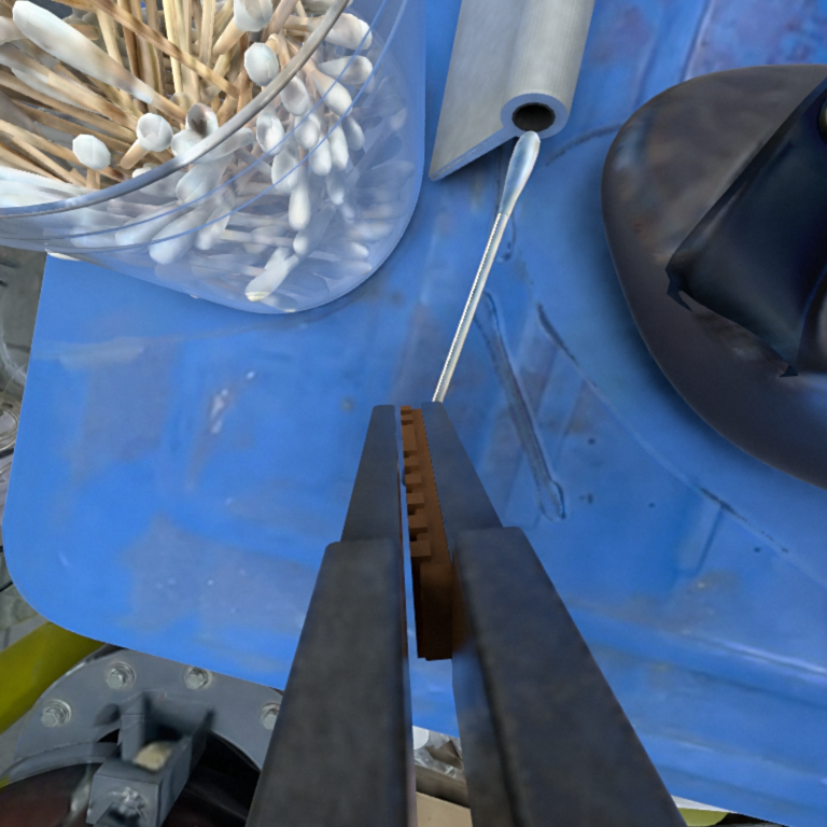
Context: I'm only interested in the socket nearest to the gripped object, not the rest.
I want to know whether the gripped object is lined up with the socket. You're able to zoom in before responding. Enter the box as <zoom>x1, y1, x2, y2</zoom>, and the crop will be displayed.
<zoom>350, 0, 660, 310</zoom>
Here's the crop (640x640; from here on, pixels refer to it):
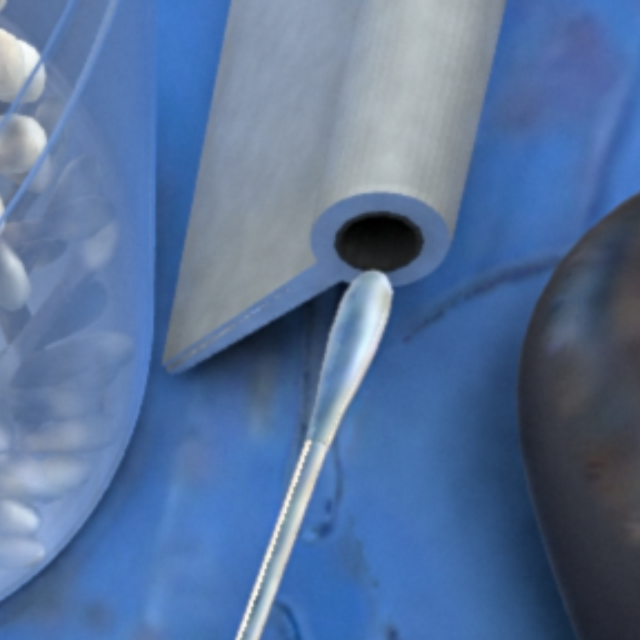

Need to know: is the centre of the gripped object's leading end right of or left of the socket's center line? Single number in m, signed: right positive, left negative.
+0.0005

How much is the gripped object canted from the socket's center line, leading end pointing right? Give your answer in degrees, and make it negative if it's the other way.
+8

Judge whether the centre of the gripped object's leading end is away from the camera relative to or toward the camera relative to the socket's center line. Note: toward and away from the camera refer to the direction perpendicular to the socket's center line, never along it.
Toward

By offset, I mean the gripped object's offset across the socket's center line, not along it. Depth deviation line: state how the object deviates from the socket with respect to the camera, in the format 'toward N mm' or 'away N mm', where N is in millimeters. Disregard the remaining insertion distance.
toward 4.8 mm

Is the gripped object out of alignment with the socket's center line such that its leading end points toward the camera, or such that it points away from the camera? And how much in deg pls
0°
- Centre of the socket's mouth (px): (378, 243)
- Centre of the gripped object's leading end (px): (376, 276)
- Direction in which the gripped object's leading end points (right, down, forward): [0.32, -0.94, -0.13]
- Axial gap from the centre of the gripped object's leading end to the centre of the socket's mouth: 0.0059 m
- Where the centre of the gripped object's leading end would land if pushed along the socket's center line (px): (391, 206)
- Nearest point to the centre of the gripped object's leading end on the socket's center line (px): (364, 309)
